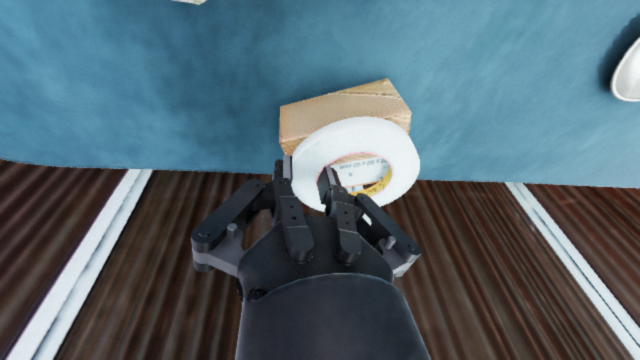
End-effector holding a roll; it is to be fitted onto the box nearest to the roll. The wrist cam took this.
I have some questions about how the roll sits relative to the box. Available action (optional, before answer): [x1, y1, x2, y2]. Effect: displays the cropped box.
[210, 40, 480, 310]
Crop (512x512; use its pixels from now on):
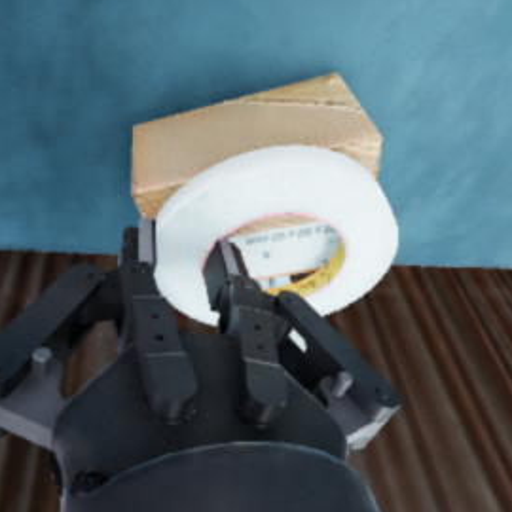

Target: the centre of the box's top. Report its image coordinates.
[262, 231]

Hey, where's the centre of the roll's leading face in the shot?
[269, 248]

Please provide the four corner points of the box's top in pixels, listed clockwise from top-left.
[127, 192], [384, 136], [369, 262], [179, 296]

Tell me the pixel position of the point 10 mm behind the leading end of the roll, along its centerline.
[271, 263]

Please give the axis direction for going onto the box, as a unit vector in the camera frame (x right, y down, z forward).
[-0.06, -0.77, 0.63]

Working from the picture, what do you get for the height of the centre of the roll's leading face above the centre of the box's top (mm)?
6.4 mm

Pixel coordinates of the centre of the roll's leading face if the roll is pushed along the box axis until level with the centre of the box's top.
[267, 239]

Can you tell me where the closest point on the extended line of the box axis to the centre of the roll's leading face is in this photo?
[264, 240]

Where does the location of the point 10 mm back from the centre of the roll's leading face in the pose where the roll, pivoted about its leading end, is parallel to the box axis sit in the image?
[272, 263]

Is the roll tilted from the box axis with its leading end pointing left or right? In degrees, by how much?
Right, 2°

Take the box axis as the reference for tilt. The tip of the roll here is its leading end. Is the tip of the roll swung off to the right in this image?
Yes.

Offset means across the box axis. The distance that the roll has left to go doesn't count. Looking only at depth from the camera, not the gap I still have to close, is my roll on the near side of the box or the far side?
It's on the far side.
